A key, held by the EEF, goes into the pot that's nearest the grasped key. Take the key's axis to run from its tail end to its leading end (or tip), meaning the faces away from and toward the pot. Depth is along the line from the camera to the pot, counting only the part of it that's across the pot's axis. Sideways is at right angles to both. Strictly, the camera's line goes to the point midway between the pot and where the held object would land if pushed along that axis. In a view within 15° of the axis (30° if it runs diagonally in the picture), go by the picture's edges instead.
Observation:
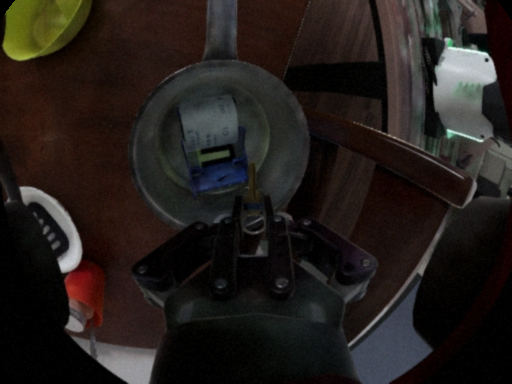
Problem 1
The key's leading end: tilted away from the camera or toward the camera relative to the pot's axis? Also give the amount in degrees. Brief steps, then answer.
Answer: Leading end at (252, 210)
10 mm back along its center line: (252, 216)
If it were straight, that would be at (256, 216)
The difference has a component of 1.4 px toward the camera
At about 0.94 px/mm, that's 1.4 / 0.94 = 1.5 mm
Its tail end leans asin(1.5 / 10) = 9° that way, so its leading end points away from the camera
So: 9 deg away

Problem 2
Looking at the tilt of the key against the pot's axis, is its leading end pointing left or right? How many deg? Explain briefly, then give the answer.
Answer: Leading end at (252, 210)
10 mm back along its center line: (252, 216)
If it were straight, that would be at (256, 216)
The difference has a component of 3.0 px left
At about 1.18 px/mm, that's 3.0 / 1.18 = 2.5 mm
Its tail end leans asin(2.5 / 10) = 14° that way, so its leading end points right
So: 14 deg right

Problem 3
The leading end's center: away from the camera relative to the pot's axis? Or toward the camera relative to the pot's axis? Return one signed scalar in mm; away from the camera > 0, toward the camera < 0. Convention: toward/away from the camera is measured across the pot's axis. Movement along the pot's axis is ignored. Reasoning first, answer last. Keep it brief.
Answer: Leading end at (252, 210), pot at (224, 158)
Gap along the axis ≈ 6.5 mm
Pushed straight in, it lands at (250, 207)
Its miss has a component of 55.2 px away from the camera
Scale that way ≈ 1.05 px/mm
Offset = 55.2 / 1.05 = 52.6 mm
So: +52.6

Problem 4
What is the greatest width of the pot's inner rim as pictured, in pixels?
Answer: 177

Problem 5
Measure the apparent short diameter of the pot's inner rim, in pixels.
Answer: 166

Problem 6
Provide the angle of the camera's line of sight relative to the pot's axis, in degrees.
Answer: 19

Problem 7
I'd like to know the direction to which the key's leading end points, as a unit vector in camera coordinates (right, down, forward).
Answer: [-0.01, -0.43, 0.90]
